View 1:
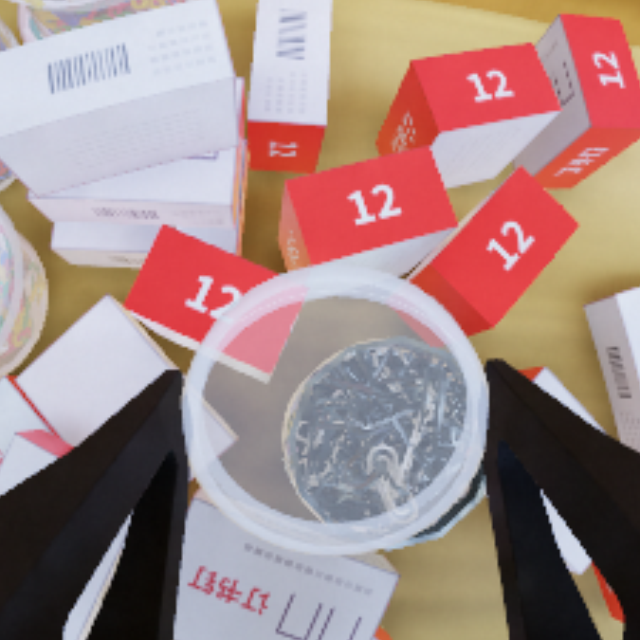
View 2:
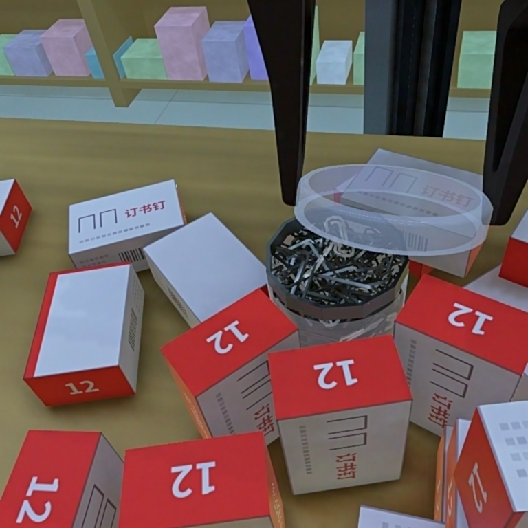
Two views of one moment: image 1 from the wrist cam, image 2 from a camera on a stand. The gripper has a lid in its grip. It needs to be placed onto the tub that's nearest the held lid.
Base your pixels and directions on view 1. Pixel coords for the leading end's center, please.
[335, 411]
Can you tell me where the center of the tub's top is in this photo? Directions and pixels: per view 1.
[396, 443]
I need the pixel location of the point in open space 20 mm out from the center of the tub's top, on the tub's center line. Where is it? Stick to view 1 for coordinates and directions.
[418, 449]
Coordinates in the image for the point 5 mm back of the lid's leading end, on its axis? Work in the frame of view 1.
[335, 422]
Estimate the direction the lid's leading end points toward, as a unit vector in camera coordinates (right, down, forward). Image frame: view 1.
[0.04, -0.29, 0.96]
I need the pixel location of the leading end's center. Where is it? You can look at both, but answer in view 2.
[387, 217]
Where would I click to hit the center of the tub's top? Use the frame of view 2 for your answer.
[335, 252]
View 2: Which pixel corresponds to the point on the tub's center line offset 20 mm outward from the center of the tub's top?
[333, 208]
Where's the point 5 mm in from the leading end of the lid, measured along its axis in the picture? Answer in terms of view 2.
[390, 201]
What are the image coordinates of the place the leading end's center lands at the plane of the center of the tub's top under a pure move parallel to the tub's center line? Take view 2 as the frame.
[384, 271]
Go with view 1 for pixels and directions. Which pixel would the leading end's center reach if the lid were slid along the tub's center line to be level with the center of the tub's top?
[322, 411]
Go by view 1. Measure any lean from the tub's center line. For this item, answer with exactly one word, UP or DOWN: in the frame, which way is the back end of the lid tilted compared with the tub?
DOWN
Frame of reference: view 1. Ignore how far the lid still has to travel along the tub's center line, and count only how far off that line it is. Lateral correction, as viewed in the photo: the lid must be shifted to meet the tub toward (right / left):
Right
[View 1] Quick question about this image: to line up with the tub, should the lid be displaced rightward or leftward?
It should be displaced rightward.
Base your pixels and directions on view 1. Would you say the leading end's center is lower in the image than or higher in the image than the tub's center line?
Higher
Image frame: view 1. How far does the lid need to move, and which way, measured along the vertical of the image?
7.6 mm toward the bottom
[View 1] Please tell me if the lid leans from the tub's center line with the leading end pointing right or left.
Right
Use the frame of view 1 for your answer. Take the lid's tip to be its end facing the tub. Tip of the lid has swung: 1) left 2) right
2
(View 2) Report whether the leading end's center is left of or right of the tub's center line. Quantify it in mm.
16.4 mm right
